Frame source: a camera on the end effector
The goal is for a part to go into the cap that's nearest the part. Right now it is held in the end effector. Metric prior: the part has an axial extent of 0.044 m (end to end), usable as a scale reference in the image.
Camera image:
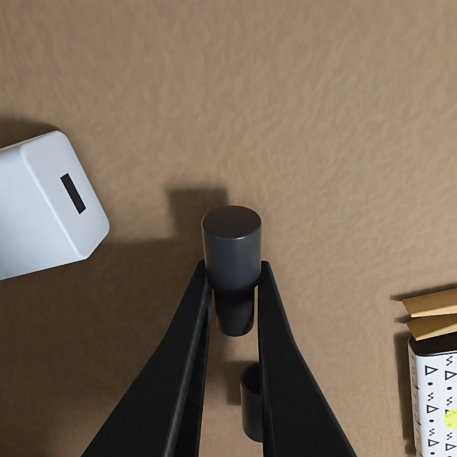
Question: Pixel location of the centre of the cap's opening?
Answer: (261,378)
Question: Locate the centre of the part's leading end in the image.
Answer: (235,321)
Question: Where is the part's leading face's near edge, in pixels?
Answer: (234,336)
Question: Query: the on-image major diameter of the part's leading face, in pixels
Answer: 38 px
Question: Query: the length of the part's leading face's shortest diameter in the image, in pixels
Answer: 30 px
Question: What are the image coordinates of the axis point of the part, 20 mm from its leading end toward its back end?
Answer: (233,280)
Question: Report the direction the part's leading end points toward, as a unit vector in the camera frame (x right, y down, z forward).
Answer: [0.04, 0.82, 0.57]
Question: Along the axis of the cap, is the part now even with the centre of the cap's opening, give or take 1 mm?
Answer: no
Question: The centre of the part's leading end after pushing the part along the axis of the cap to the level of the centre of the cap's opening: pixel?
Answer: (238,387)
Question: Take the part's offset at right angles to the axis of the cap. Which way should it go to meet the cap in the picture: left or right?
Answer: Right
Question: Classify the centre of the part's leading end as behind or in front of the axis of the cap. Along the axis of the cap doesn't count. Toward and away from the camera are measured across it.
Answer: in front
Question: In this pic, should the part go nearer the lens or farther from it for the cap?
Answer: Farther
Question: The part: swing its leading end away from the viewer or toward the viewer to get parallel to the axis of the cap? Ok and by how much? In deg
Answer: toward, 8 degrees
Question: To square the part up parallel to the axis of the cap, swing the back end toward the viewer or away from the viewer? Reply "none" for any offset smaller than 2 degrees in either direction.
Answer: away
